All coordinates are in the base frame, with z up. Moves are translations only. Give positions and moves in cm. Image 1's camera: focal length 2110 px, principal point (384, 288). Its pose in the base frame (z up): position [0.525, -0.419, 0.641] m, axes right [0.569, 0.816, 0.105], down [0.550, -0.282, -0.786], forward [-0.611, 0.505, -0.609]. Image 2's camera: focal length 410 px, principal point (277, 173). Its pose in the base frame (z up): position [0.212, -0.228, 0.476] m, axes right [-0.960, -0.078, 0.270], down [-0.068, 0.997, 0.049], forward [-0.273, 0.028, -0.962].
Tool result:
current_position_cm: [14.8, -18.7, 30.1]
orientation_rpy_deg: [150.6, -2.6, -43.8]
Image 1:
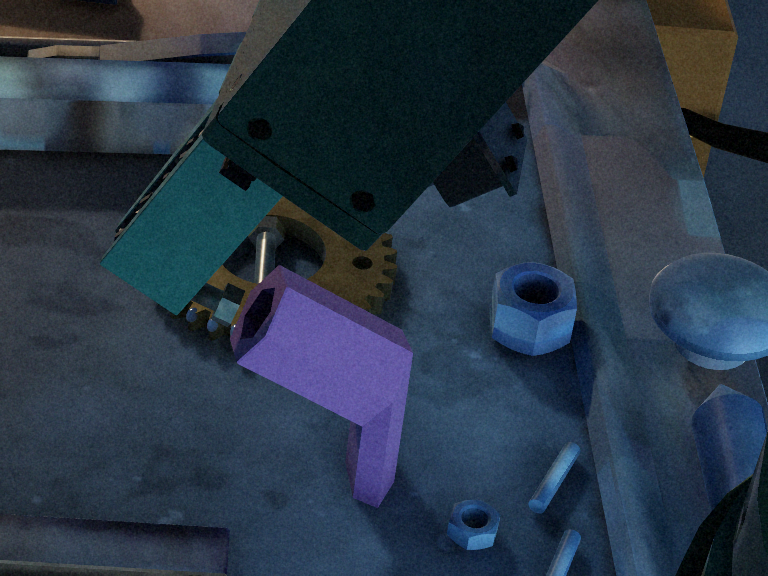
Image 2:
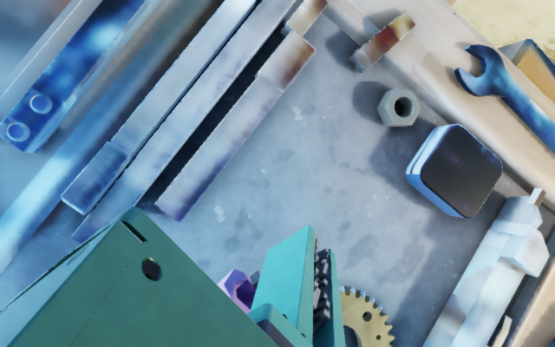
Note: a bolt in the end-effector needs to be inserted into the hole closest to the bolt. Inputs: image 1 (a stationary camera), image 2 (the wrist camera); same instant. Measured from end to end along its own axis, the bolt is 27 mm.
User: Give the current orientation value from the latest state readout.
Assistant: [150.6, -2.6, -43.8]

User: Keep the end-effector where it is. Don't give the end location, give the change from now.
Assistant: [0.0, 0.0, 0.0]
